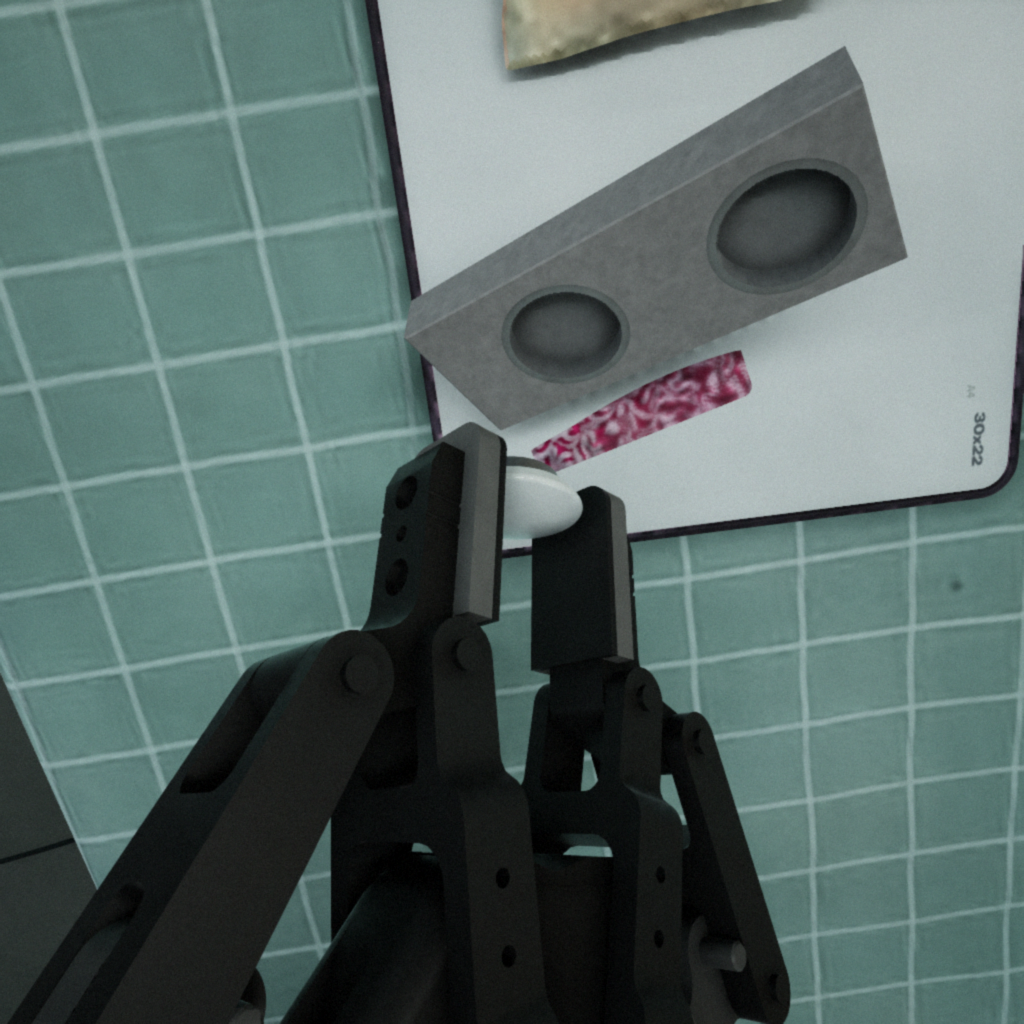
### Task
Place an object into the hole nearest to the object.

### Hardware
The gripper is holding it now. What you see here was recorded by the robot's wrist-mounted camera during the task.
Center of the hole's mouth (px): [565, 338]
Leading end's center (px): [512, 479]
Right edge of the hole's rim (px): [621, 339]
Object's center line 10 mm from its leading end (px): [511, 521]
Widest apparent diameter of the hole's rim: 112 px
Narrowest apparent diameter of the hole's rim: 86 px
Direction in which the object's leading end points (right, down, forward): [0.02, -0.90, 0.43]
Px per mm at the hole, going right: 3.7
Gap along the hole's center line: 56.1 mm
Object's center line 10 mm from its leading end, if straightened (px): [510, 518]
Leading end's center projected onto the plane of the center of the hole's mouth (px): [523, 305]
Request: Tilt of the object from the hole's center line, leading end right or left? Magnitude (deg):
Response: Left, 1°
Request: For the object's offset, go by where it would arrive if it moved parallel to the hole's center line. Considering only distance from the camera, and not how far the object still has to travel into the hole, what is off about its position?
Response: It is too close to the camera
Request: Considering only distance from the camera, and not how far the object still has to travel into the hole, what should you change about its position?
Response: Move it farther from the camera
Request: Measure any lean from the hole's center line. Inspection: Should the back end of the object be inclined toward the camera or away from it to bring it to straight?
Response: The back end should be inclined 8° toward the camera.
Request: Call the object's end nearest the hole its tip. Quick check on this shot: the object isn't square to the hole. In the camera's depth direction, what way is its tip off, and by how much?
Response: Toward the camera, 8°
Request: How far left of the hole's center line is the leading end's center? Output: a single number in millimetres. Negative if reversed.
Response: 11.4
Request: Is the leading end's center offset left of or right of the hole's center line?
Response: Left
